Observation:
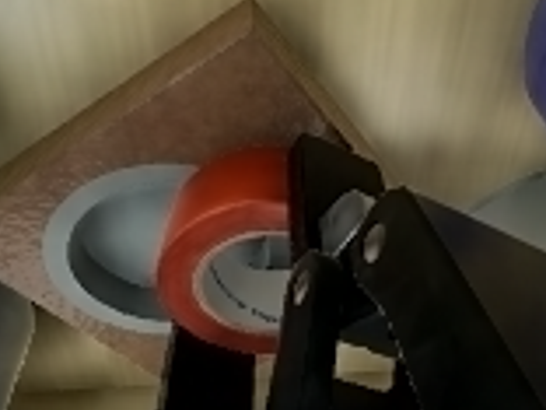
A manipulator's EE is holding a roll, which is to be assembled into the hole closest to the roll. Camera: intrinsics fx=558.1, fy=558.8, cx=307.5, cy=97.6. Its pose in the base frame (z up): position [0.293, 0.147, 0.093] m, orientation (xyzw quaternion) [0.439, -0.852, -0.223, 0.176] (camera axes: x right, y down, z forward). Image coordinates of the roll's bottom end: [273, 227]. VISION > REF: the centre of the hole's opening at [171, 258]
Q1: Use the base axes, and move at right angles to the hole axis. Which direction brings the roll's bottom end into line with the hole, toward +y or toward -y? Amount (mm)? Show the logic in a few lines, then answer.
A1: Move to the right ≈ -26.8 mm, along [-0.64, -0.77, 0.00]
Move away from the viewer ≈ 16.8 mm, along [-0.77, 0.64, 0.00]
y: -26.8 × -0.77 + 16.8 × 0.64 = 31.4 mm
So: 31.4 mm +y
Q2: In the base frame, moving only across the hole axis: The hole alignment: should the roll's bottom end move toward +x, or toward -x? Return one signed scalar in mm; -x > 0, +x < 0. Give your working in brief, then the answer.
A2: Move to the right ≈ -26.8 mm, along [-0.64, -0.77, 0.00]
Move away from the viewer ≈ 16.8 mm, along [-0.77, 0.64, 0.00]
x: -26.8 × -0.64 + 16.8 × -0.77 = 4.2 mm
So: -4.2
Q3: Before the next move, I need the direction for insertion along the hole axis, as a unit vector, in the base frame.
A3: [0.00, 0.00, -1.00]
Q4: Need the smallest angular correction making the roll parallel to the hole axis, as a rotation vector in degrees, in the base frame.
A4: [3, -3, 0]
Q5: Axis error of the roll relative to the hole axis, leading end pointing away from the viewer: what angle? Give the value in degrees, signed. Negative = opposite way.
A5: 0
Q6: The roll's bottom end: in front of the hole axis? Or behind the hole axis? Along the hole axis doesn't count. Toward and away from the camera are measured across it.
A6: In front
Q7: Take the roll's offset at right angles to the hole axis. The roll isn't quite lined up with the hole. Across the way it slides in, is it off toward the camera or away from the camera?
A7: toward
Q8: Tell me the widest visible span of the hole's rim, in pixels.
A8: 202
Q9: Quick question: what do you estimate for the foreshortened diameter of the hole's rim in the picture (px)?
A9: 138
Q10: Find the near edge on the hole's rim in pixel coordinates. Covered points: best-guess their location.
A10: [169, 183]
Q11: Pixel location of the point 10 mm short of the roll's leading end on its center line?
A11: [272, 256]
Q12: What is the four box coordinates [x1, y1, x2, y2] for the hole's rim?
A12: [67, 183, 268, 321]
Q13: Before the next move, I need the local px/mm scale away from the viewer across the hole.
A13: 2.5
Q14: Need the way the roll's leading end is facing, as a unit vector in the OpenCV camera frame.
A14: [-0.03, -0.53, 0.85]
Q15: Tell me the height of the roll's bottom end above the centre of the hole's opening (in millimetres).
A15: 4.8
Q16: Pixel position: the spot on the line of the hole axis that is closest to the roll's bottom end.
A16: [169, 272]
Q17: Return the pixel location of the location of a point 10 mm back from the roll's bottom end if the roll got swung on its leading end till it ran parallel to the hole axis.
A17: [275, 257]
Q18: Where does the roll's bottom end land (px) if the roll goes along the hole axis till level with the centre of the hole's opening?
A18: [272, 214]
